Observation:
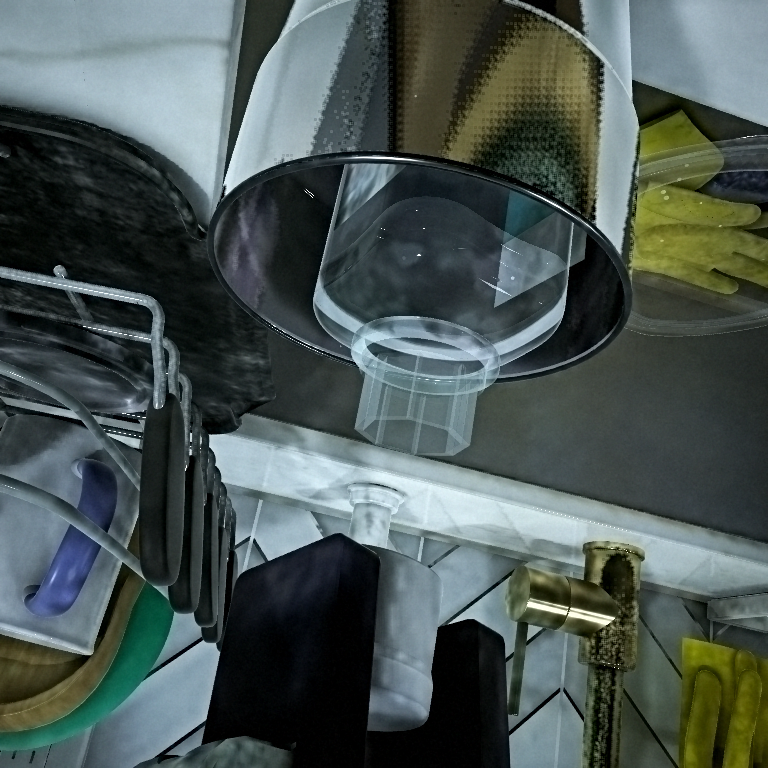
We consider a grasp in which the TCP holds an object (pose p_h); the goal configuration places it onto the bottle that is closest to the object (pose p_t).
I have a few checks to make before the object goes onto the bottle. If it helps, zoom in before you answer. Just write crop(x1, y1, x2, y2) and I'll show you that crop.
crop(210, 350, 540, 680)
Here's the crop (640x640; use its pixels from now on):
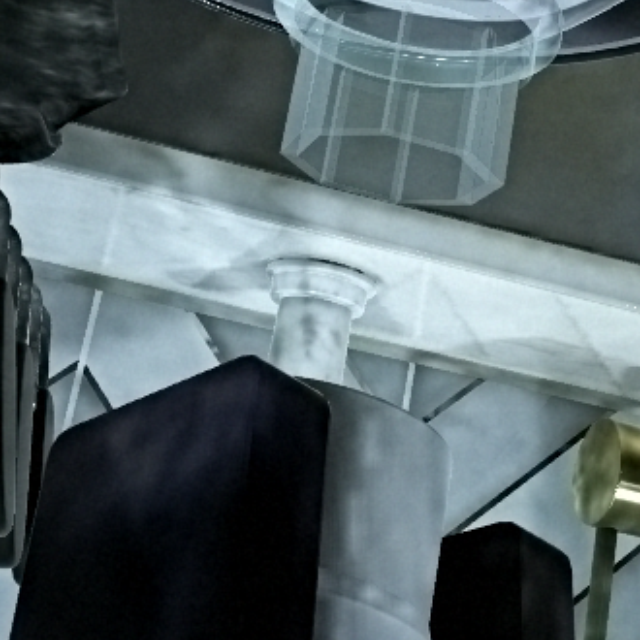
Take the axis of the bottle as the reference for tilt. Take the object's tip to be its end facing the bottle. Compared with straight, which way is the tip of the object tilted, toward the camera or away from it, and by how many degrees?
Away from the camera, 12.0°
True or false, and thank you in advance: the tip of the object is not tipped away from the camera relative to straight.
False
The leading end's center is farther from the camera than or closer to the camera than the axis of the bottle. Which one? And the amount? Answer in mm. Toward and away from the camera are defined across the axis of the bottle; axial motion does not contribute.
0.3 mm farther
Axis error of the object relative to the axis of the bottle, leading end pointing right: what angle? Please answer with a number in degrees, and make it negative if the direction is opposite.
-0.2
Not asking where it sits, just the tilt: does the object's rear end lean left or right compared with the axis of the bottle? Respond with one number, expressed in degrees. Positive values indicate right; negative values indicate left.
0.2
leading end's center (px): [300, 437]
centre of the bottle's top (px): [391, 169]
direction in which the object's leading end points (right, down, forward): [0.16, -0.81, 0.57]
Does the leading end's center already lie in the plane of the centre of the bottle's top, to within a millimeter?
no
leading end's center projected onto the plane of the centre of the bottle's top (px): [350, 163]
